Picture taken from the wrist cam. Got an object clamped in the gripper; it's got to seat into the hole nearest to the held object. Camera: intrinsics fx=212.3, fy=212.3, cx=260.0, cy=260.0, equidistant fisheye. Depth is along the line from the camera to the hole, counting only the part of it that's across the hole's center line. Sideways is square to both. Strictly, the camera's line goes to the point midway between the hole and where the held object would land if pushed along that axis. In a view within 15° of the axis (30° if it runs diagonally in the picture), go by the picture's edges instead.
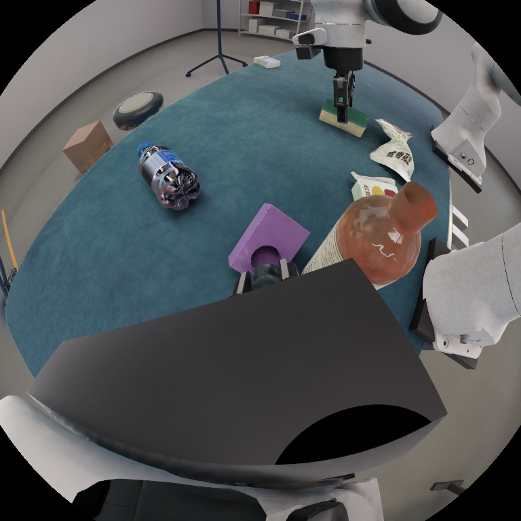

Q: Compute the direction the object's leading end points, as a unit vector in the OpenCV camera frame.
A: [-0.05, -0.64, 0.77]

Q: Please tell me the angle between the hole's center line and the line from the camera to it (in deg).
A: 22°

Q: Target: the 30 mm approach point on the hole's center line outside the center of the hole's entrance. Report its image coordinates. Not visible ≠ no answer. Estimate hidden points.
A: (273, 271)

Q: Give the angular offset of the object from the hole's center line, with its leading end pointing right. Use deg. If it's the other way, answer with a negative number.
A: 17

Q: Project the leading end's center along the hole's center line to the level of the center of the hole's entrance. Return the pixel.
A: (262, 268)

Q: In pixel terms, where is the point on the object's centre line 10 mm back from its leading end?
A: (268, 283)

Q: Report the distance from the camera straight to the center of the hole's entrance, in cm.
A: 21.7 cm

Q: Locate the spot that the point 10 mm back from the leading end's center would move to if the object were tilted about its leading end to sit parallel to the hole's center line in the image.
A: (269, 280)

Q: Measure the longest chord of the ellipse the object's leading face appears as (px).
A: 33 px

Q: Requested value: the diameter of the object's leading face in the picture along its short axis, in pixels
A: 24 px

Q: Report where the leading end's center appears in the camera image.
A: (267, 276)

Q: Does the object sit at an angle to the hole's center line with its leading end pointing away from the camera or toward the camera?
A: toward

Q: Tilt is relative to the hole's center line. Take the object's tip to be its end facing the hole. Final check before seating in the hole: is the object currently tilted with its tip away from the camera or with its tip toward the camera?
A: It is tilted with its tip 15° toward the camera.

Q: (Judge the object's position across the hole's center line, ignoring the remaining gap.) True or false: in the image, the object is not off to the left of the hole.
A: False

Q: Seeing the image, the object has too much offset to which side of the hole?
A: The left

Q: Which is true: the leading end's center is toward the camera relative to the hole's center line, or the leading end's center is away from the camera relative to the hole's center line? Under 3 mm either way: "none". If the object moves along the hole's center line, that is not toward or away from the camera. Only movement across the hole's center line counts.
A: away

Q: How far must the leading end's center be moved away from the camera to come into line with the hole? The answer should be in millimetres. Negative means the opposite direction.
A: -5.3

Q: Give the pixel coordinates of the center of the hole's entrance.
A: (266, 260)
